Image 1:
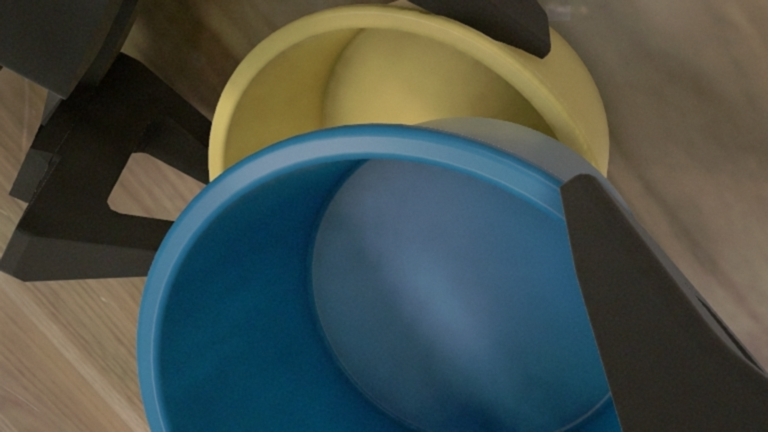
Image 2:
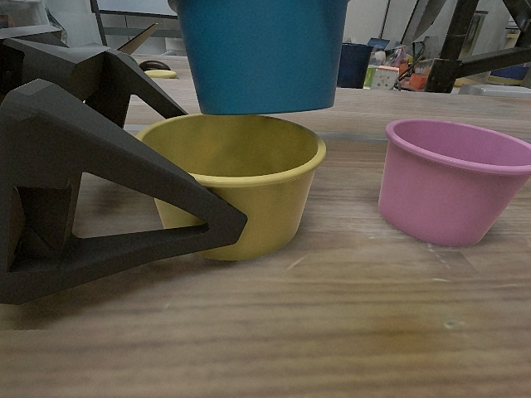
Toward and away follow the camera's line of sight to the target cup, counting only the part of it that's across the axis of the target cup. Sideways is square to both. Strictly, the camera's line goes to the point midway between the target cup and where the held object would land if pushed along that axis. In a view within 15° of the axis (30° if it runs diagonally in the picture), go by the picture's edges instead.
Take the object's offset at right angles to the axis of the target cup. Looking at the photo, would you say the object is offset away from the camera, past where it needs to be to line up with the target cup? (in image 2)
Yes

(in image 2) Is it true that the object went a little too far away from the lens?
Yes

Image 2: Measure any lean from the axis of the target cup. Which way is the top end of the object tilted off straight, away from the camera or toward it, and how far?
Away from the camera, 11 degrees

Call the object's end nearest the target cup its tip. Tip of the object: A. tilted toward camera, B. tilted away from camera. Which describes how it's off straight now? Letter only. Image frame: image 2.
A

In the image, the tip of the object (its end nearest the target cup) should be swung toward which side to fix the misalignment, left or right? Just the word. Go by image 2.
left

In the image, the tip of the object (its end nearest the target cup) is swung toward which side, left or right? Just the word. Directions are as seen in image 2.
right

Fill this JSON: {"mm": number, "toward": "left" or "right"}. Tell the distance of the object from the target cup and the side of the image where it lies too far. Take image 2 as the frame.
{"mm": 16.8, "toward": "right"}
